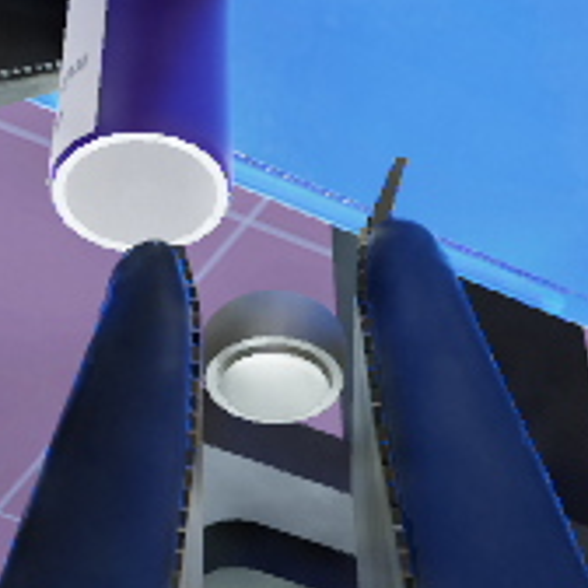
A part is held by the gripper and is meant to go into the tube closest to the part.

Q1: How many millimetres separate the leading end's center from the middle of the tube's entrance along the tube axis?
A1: 12.5 mm
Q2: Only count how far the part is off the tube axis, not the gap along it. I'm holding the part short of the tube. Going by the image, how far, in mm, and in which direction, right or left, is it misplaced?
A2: 8.9 mm, right
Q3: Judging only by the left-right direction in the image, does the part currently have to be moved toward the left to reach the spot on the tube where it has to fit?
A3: Yes
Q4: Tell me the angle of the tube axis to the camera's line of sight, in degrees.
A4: 52
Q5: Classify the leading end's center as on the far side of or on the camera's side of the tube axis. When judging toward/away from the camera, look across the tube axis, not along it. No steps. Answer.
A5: camera's side
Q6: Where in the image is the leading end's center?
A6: (273, 333)
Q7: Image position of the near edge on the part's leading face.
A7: (276, 287)
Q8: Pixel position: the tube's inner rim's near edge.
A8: (140, 139)
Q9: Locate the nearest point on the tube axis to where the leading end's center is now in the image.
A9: (128, 365)
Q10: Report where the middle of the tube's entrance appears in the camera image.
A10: (140, 192)
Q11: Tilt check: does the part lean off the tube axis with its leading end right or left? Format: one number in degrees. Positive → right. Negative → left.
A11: 0
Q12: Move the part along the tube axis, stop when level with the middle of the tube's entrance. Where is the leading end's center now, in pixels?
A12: (271, 161)
